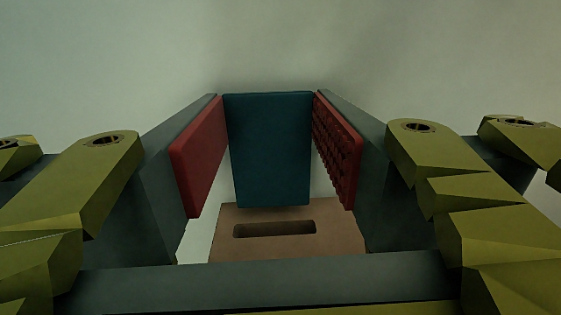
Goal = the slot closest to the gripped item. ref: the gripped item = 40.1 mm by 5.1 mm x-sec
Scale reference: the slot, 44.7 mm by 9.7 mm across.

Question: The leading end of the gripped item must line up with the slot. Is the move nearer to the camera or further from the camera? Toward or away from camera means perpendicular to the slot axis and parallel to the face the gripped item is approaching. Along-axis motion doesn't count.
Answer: Nearer
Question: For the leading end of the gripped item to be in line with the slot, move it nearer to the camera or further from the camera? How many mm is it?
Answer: 10.2 mm nearer
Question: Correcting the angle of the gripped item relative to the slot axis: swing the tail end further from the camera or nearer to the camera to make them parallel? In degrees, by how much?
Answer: 5° nearer
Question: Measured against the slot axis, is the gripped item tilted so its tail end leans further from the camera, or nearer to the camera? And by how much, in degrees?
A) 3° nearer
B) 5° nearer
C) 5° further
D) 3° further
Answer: C
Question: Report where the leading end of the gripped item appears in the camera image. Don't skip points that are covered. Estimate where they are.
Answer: (273, 204)
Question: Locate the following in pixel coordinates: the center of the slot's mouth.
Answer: (274, 228)
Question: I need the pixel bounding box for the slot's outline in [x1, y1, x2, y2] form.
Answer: [232, 219, 317, 238]
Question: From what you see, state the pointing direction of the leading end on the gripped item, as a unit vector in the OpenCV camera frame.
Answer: [0.03, 0.89, 0.45]
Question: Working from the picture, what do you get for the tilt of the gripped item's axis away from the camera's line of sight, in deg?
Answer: 51
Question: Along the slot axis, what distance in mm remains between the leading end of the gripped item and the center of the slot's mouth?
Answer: 7.6 mm
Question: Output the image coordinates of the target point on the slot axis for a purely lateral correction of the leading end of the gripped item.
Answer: (274, 218)
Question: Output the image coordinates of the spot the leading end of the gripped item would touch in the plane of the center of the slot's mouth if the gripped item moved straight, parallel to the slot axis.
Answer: (274, 214)
